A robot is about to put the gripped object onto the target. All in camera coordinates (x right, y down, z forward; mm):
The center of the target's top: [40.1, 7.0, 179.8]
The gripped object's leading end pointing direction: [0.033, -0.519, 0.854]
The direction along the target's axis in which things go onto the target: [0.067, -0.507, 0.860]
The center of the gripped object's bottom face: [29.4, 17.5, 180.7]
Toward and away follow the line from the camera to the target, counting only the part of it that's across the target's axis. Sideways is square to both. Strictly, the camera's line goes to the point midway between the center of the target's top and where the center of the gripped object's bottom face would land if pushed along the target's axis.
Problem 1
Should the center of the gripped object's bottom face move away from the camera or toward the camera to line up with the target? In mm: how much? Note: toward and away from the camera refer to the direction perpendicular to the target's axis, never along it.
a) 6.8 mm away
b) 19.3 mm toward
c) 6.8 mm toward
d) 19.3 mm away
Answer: c
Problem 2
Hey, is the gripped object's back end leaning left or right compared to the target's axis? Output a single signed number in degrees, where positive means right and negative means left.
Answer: 1.7
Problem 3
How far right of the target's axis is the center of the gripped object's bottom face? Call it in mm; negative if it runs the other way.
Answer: -12.3
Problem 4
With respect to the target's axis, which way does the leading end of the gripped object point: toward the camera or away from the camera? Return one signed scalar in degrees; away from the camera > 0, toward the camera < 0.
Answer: -1.2
